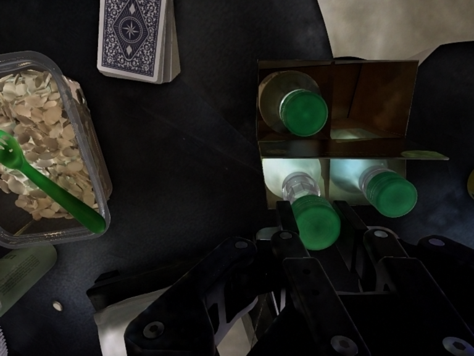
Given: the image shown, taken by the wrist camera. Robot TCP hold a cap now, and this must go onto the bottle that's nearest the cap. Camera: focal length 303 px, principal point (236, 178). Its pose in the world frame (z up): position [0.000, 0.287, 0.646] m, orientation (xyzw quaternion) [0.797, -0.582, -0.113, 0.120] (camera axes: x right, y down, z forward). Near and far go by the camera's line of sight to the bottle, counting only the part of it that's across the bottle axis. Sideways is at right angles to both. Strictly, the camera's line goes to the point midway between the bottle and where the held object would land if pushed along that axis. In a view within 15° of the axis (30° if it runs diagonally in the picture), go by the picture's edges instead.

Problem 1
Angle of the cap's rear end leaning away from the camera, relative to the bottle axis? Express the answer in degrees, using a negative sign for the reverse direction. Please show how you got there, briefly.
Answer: If it were straight, the cap would be seen about 28° from end-on
It's seen about 24° from end-on
Its rear end leans 28 - 24 = 4° towards the camera, so its leading end points away from the camera
Final answer: -4
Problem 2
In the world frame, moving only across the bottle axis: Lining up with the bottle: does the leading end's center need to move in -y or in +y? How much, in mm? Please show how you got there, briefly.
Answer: Move right ≈ 0.4 mm, along [0.67, -0.74, 0.00]
Move away from the camera ≈ 2.9 mm, along [-0.74, -0.67, 0.00]
y: 0.4 × -0.74 + 2.9 × -0.67 = -2.2 mm
Final answer: -y, 2.2 mm
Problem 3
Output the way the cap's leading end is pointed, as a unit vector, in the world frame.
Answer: [-0.07, -0.01, -1.00]
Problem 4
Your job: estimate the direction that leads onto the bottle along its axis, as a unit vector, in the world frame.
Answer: [0.00, 0.00, -1.00]
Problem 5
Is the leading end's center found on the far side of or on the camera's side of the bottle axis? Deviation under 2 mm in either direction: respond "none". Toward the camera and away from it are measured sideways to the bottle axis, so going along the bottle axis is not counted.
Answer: camera's side
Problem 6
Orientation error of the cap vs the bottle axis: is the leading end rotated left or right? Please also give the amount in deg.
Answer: left, 2 deg
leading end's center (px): (309, 215)
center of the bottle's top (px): (305, 204)
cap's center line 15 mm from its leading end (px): (315, 226)
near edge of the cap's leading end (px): (301, 195)
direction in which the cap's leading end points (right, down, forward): [0.03, -0.25, 0.97]
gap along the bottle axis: 21.3 mm
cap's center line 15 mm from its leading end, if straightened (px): (314, 228)
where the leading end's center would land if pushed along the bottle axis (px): (303, 200)
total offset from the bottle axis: 3.0 mm
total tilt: 4 deg
